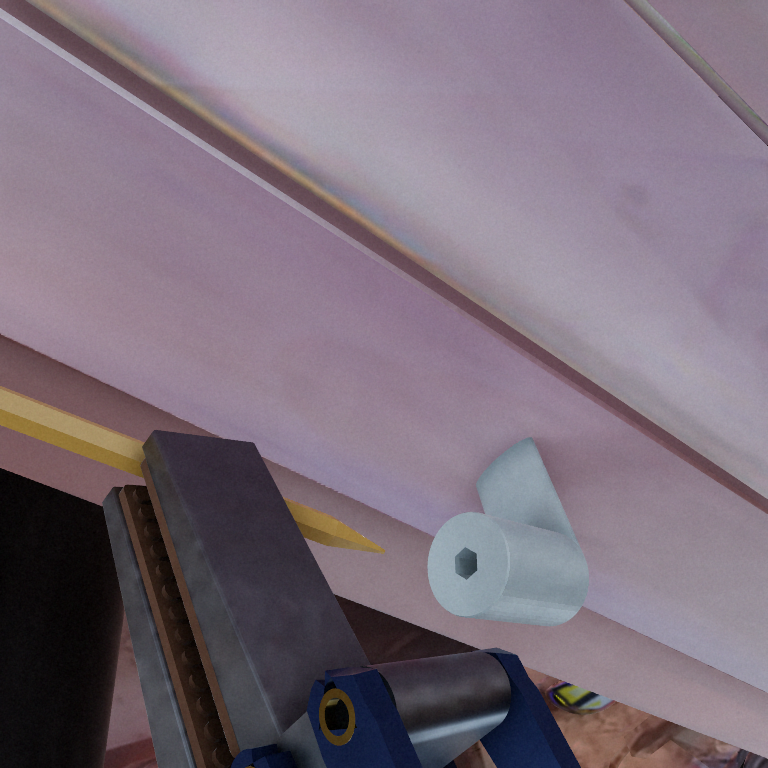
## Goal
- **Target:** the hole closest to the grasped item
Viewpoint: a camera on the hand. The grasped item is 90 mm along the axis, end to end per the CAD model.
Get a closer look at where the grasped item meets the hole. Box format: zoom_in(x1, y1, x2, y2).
zoom_in(240, 410, 530, 700)
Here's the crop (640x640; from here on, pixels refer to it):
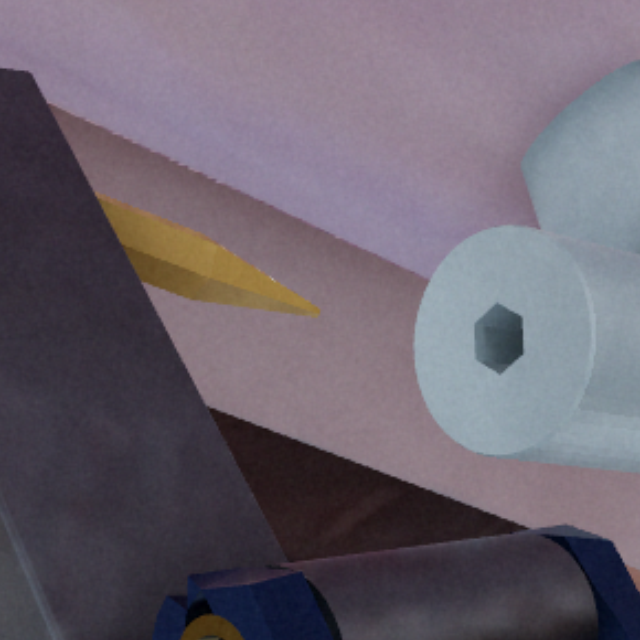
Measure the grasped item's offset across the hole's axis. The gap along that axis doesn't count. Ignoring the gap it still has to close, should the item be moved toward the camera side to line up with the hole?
Yes
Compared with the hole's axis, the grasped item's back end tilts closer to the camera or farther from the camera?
Farther
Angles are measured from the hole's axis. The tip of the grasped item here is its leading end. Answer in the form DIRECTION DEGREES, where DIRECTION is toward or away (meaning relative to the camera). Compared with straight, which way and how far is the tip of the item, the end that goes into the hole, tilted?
toward 13
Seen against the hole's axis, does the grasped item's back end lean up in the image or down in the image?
Up
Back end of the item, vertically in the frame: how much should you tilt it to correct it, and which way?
9°, down
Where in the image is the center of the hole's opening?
(498, 338)
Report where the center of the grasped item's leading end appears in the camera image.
(317, 312)
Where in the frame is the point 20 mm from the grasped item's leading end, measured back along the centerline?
(142, 245)
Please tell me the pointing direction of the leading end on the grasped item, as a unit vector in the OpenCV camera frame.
[0.79, 0.40, 0.46]
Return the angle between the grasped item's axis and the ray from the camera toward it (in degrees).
58 degrees
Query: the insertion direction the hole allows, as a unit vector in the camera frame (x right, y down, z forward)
[0.70, 0.26, 0.67]
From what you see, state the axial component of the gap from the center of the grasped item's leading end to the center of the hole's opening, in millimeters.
22.7 mm
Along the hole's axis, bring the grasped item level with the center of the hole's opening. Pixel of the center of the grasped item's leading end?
(468, 339)
